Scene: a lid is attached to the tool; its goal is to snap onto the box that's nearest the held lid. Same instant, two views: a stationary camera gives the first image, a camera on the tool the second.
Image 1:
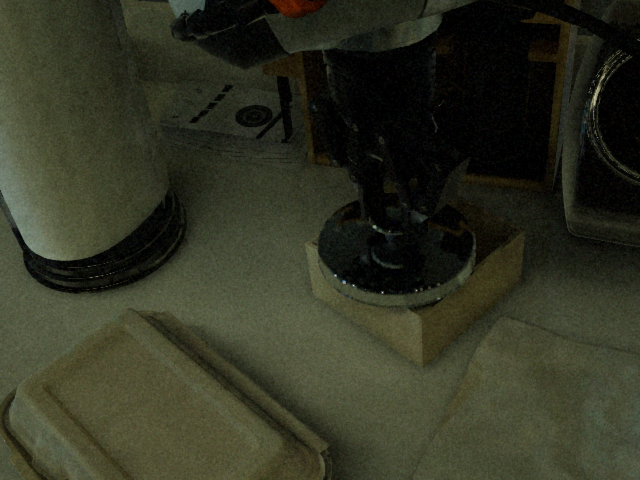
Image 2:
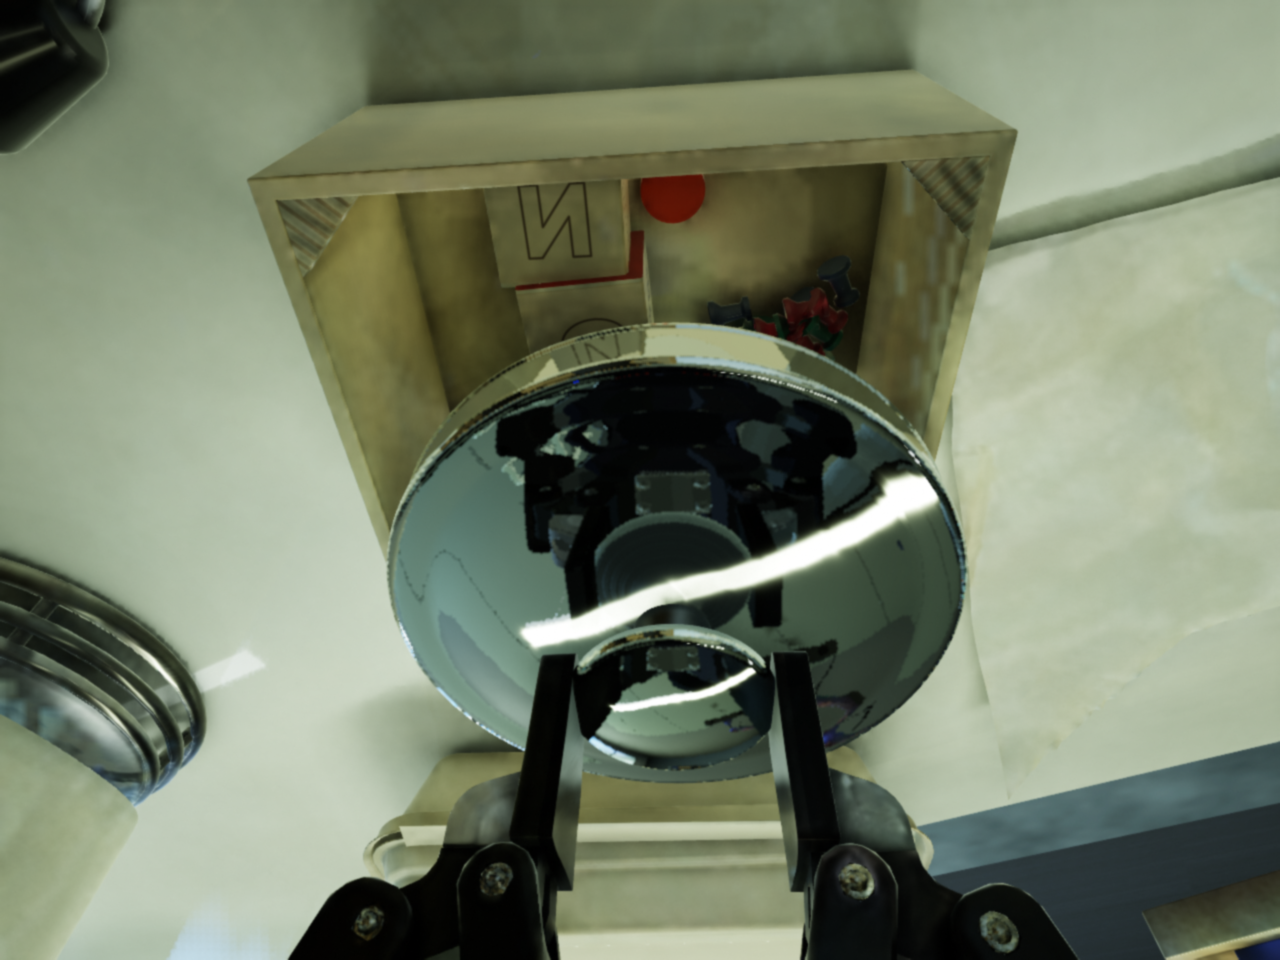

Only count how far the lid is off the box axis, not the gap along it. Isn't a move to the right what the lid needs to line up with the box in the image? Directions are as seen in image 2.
No
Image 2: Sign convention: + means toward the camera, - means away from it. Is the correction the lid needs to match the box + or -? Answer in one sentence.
The correction is +.
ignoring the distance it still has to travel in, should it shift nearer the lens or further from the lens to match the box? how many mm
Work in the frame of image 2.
nearer the lens, 28.5 mm
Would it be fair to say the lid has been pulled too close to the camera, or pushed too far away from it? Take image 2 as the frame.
pushed
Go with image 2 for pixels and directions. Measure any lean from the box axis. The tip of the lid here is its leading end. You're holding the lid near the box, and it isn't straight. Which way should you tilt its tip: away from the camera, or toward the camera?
toward
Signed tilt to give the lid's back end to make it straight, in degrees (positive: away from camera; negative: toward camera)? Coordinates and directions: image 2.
+3°
